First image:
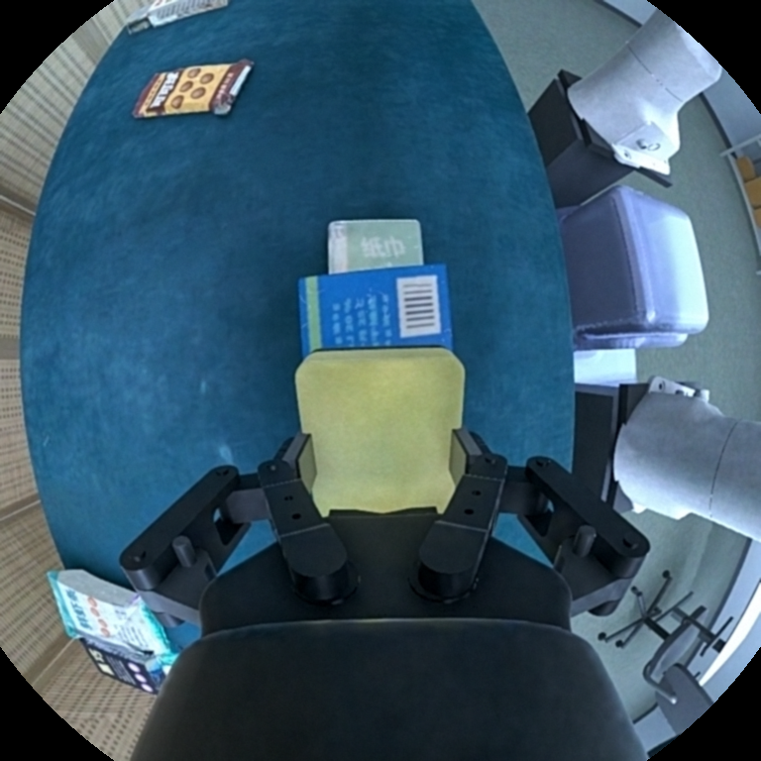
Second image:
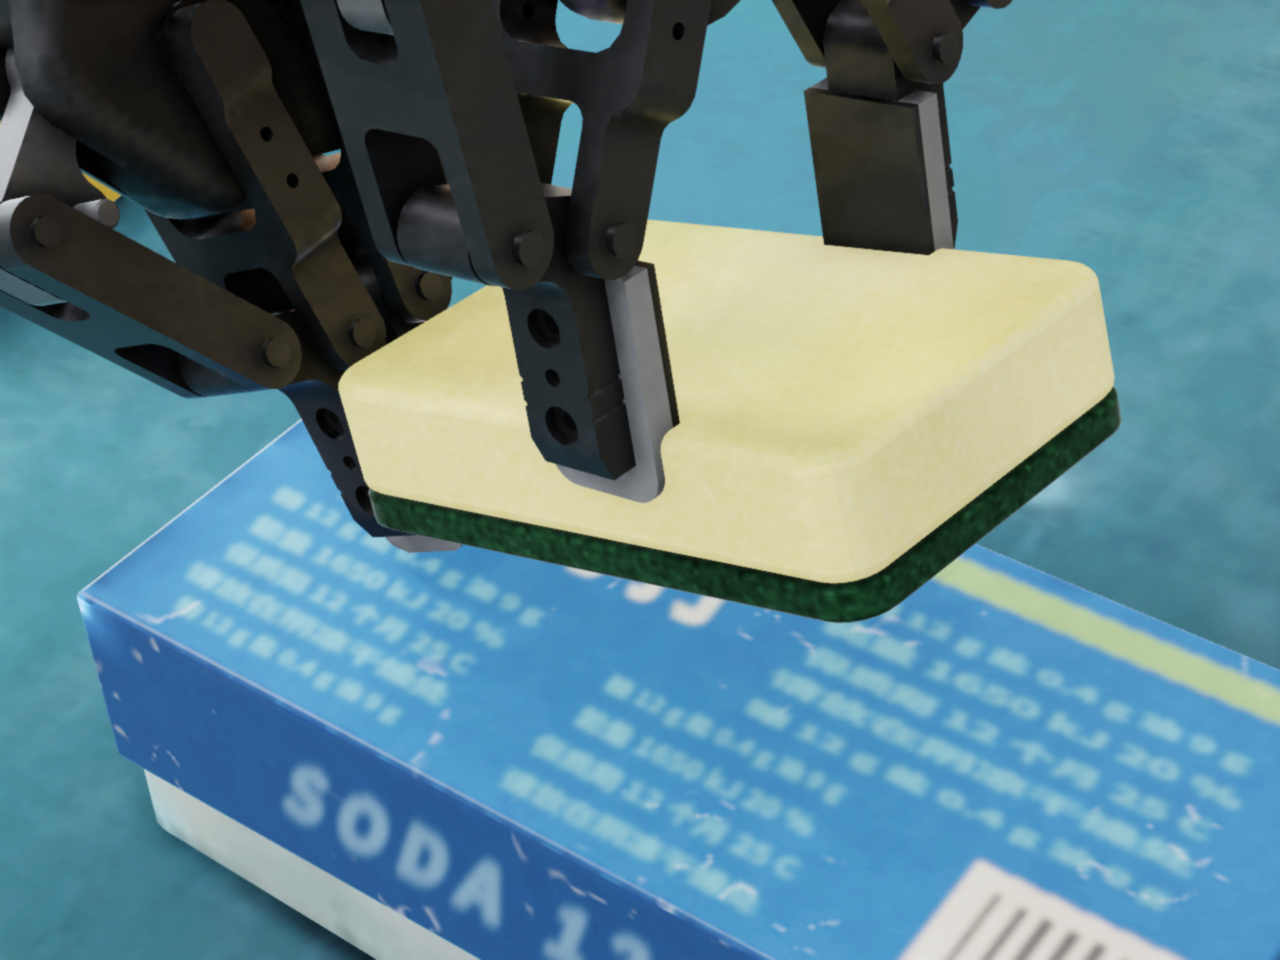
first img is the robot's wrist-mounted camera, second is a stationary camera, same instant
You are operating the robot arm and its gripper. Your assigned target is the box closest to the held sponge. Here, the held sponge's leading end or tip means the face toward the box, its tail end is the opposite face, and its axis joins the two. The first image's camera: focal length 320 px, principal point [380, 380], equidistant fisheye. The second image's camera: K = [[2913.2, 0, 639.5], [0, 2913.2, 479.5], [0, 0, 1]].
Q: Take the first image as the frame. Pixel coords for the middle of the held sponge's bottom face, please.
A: [382, 444]

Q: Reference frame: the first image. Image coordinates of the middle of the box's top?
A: [386, 430]

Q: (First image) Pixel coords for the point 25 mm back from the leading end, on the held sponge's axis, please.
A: [383, 470]

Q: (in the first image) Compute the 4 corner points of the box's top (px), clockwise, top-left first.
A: [297, 271], [446, 263], [459, 555], [330, 572]

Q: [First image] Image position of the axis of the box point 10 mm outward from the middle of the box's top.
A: [387, 433]

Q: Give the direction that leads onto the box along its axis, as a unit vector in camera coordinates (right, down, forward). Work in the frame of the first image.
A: [-0.10, -0.05, 0.99]

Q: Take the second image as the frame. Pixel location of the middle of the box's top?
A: [724, 663]

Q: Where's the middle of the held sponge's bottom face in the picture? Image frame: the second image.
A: [737, 471]

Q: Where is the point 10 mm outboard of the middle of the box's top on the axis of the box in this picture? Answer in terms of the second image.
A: [721, 620]

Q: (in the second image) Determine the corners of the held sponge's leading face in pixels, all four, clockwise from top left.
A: [357, 524], [636, 345], [1141, 414], [866, 633]

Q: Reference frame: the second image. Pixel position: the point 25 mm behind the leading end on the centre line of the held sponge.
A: [706, 333]

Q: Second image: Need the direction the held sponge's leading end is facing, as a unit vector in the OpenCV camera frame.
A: [0.22, 0.89, 0.41]

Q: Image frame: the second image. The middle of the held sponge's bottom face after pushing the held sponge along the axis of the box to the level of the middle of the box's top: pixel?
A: [748, 643]

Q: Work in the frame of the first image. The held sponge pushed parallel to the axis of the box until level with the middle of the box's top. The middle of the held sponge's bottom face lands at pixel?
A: [376, 430]

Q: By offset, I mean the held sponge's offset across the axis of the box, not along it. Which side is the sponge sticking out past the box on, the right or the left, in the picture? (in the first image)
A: left

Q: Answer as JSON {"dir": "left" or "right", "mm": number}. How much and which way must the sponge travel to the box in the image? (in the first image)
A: {"dir": "right", "mm": 6.5}

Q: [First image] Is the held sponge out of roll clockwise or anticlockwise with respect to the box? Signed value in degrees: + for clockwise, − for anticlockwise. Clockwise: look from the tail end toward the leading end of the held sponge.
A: 2

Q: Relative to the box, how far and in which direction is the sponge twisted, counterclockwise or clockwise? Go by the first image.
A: It's twisted 2° clockwise.

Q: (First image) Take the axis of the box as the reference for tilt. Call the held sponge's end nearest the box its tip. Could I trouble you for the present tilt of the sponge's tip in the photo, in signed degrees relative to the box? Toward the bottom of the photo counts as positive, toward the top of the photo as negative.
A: -16°

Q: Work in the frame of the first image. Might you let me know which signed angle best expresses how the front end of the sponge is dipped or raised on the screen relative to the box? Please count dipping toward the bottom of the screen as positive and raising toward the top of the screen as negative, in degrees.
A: -16°

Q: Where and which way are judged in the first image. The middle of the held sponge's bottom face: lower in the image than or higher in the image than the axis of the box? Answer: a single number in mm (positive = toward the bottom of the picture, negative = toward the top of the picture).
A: 0.1

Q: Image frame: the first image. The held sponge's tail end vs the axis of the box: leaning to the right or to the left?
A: left

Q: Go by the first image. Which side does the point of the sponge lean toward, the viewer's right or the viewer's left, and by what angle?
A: The viewer's right, 5°

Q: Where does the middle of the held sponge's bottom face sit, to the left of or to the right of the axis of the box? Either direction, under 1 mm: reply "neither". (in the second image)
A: right

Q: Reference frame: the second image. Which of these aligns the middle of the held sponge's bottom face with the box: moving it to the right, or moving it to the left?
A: left

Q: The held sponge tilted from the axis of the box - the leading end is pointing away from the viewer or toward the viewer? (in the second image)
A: toward
